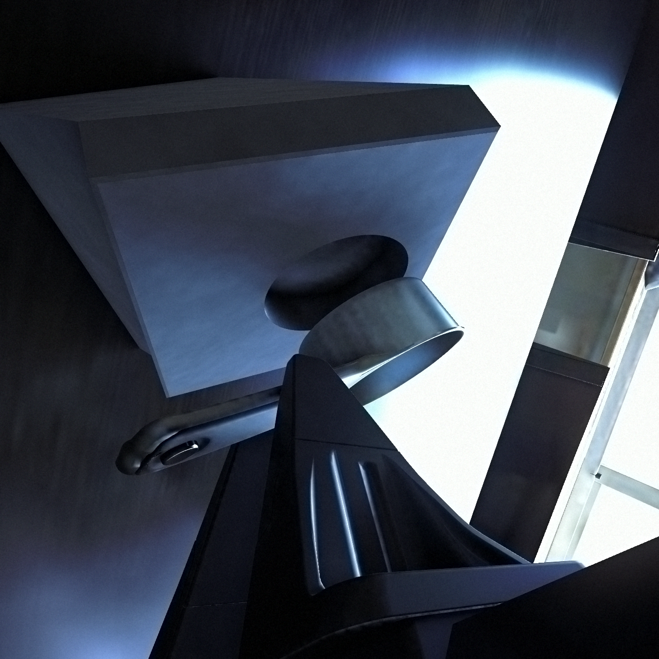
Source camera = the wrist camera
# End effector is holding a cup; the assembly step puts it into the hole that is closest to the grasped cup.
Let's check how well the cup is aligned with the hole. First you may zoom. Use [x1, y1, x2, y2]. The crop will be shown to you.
[190, 140, 480, 430]
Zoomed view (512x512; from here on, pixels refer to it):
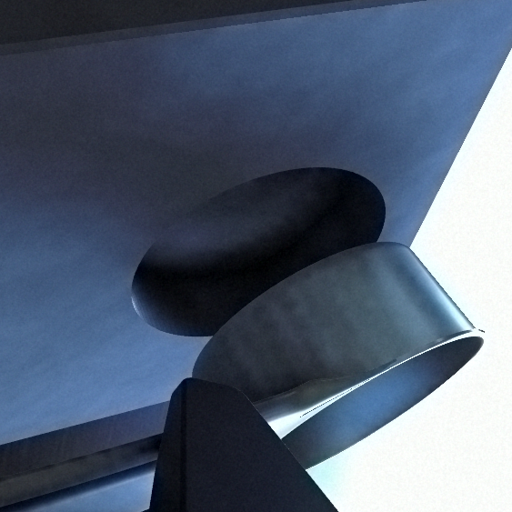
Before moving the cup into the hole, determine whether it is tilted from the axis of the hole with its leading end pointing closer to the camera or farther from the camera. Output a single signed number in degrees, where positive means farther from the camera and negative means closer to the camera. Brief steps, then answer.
If it were straight, the cup would be seen about 64° from end-on
It's seen about 73° from end-on
Its tail end leans 73 - 64 = 9° farther from the camera, so its leading end points closer to the camera
=> -9
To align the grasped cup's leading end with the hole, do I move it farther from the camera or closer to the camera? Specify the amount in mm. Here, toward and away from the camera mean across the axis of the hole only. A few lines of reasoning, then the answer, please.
Leading end at (300, 316), hole at (261, 261)
Gap along the axis ≈ 12.1 mm
Pushed straight in, it lands at (279, 271)
Its miss has a component of 17.0 px farther from the camera
Scale that way ≈ 2.29 px/mm
Offset = 17.0 / 2.29 = 7.4 mm
=> 7.4 mm closer
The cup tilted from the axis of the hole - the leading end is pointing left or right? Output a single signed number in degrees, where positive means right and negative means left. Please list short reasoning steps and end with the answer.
Leading end at (300, 316)
20 mm back along its center line: (348, 394)
If it were straight, that would be at (336, 396)
The difference has a component of 11.9 px right
At about 4.86 px/mm, that's 11.9 / 4.86 = 2.4 mm
Its tail end leans asin(2.4 / 20) = 7° that way, so its leading end points left
=> -7
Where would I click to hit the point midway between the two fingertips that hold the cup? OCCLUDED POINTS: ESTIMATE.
(162, 432)
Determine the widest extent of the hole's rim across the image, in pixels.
272
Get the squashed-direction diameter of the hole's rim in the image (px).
138
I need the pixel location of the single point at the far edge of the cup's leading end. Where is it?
(311, 347)
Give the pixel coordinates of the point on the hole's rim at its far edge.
(286, 315)
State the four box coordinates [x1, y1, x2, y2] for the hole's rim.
[131, 167, 385, 336]
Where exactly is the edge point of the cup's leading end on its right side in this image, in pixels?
(408, 251)
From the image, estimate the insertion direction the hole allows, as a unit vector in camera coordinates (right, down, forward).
[-0.34, -0.83, 0.44]
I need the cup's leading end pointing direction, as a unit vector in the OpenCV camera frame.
[-0.48, -0.82, 0.31]
